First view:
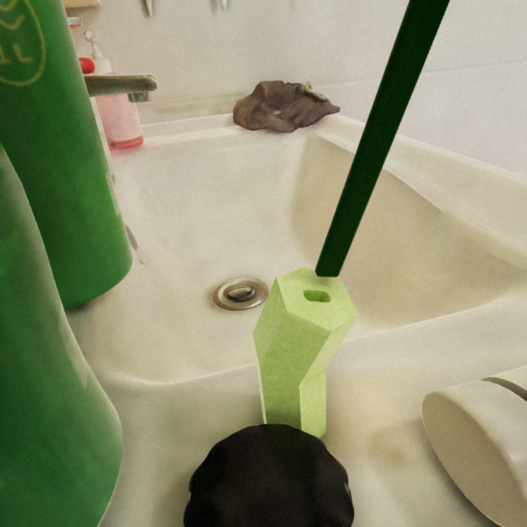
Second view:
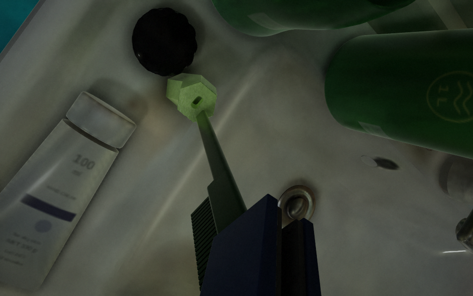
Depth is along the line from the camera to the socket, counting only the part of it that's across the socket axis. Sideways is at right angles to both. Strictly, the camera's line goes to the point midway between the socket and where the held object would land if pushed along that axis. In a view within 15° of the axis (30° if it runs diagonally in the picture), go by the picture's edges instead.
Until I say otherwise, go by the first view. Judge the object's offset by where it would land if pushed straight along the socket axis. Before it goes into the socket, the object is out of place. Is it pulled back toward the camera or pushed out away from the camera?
Pushed out

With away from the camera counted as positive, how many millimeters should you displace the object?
-9 mm

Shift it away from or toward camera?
Toward

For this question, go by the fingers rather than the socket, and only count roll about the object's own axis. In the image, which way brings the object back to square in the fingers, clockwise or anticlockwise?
anticlockwise

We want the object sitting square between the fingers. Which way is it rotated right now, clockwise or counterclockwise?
Right now it's rotated clockwise, by 6°.

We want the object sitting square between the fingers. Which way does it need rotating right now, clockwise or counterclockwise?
It needs rotating counterclockwise, by 6°.

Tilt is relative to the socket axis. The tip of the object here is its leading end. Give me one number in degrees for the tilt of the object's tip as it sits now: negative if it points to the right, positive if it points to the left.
-5°

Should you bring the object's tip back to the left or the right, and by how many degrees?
The left, 5°
